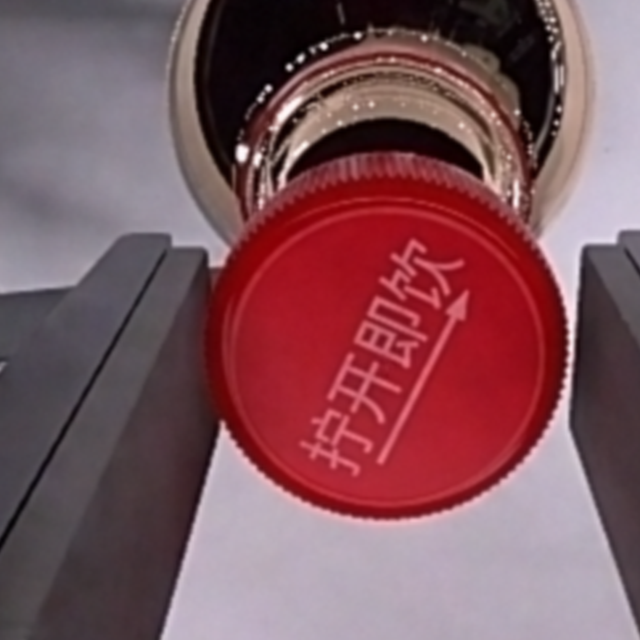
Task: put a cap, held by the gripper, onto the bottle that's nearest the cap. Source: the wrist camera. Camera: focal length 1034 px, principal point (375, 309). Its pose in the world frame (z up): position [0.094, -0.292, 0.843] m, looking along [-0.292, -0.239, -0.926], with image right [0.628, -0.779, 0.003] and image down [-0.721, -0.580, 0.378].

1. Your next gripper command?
Swing the cap's rear end 6 degrees further from the camera, pivoting on its leading end. Move the cap 6.0 mm nearer to the camera. Then push it straight on.
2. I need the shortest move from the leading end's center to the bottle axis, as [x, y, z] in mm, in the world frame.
[4.8, 3.6, 0.0]
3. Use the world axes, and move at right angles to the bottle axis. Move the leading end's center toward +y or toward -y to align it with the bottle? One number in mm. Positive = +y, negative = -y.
+3.6
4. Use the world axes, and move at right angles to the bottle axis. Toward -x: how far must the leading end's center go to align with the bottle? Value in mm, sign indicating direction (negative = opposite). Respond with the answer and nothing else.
-4.8
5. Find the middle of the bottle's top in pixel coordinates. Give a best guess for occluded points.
(387, 234)
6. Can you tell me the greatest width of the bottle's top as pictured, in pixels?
270 px
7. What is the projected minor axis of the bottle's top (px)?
254 px
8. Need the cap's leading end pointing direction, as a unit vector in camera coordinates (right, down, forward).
[0.00, -0.28, 0.96]
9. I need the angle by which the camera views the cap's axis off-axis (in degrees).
17 degrees
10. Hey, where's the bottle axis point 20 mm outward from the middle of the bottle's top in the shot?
(390, 317)
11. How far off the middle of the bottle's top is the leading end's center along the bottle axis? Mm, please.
5.6 mm
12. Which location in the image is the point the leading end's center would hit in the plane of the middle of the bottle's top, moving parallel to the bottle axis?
(384, 294)
